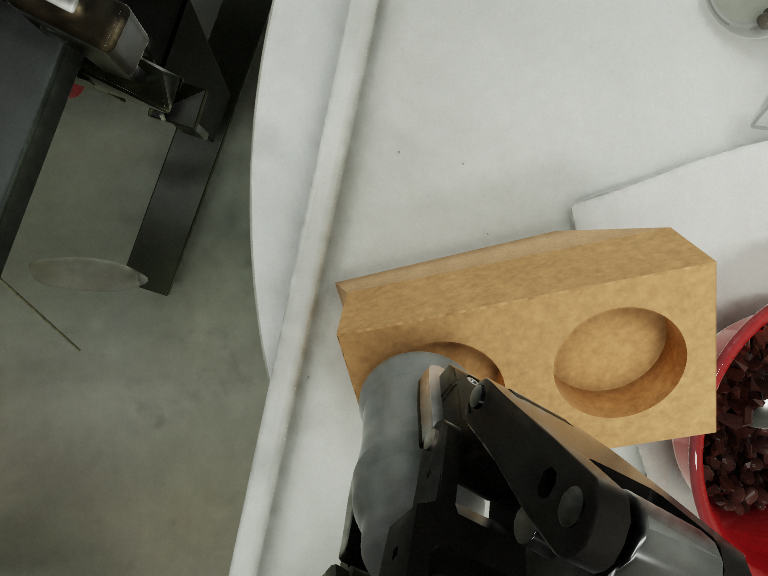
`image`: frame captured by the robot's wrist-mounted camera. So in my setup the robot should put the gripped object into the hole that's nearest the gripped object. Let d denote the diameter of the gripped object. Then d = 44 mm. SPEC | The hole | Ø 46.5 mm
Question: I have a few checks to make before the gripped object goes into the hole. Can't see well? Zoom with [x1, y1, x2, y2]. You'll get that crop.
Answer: [320, 280, 590, 550]
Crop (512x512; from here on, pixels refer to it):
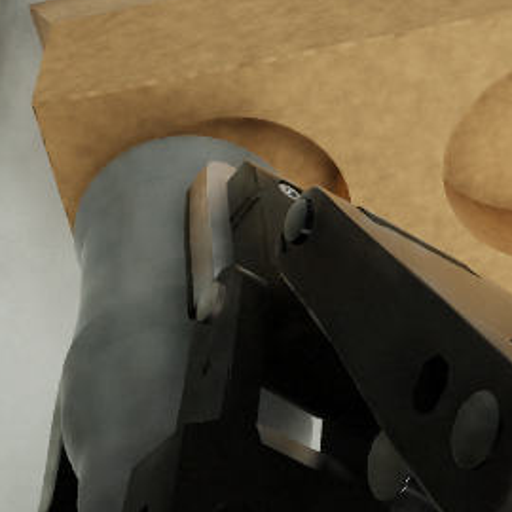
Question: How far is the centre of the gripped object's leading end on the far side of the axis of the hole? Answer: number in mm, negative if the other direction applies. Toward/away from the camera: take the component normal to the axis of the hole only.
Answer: -1.9
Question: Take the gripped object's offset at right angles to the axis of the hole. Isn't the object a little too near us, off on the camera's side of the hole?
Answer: Yes
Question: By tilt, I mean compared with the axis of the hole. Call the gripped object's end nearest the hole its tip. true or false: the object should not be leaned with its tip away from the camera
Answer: true
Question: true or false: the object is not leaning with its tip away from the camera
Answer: false
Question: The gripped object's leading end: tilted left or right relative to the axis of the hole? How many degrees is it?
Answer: 1.2° right
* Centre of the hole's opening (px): [232, 219]
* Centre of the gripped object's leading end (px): [189, 236]
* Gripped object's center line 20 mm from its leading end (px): [188, 299]
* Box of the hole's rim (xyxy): [115, 117, 351, 312]
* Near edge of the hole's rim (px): [228, 116]
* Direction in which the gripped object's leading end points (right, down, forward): [0.07, -0.36, 0.93]
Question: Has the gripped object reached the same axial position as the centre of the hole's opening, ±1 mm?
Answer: No
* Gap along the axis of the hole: 7.5 mm
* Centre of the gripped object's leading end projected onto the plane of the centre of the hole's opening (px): [188, 213]
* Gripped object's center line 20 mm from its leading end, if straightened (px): [191, 305]
